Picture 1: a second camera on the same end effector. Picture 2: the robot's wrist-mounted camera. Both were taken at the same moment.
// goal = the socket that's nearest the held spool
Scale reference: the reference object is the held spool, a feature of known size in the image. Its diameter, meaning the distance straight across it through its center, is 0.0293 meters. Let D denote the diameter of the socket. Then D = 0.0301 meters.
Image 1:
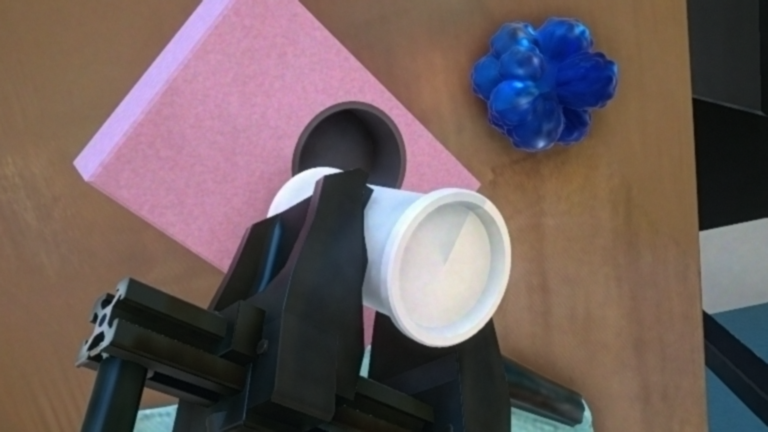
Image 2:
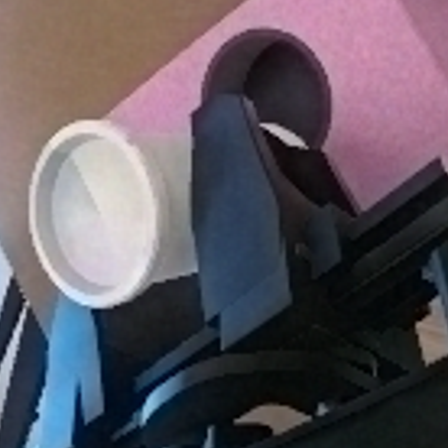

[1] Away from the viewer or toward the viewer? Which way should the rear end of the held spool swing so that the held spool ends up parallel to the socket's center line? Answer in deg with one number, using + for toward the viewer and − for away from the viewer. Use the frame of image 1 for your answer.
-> 3
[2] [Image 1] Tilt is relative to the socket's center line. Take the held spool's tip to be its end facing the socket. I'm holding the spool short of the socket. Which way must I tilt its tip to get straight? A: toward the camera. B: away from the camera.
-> B
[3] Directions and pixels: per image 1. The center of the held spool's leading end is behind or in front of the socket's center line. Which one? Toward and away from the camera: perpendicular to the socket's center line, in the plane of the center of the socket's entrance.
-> in front
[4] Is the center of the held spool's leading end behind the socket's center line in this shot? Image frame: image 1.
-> no
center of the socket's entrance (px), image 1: (351, 166)
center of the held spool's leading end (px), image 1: (320, 228)
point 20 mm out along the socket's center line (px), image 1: (389, 178)
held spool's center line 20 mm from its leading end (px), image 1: (365, 242)
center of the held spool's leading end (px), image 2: (262, 195)
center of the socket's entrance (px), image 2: (263, 103)
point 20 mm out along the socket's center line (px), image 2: (212, 110)
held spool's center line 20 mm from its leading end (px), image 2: (203, 201)
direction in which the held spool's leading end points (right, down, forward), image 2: [0.58, -0.08, 0.81]
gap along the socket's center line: 12.9 mm
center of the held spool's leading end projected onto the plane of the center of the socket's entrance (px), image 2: (292, 185)
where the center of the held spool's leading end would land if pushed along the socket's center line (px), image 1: (299, 216)
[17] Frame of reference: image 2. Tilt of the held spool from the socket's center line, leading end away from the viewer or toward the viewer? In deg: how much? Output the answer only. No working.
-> 1 degree toward
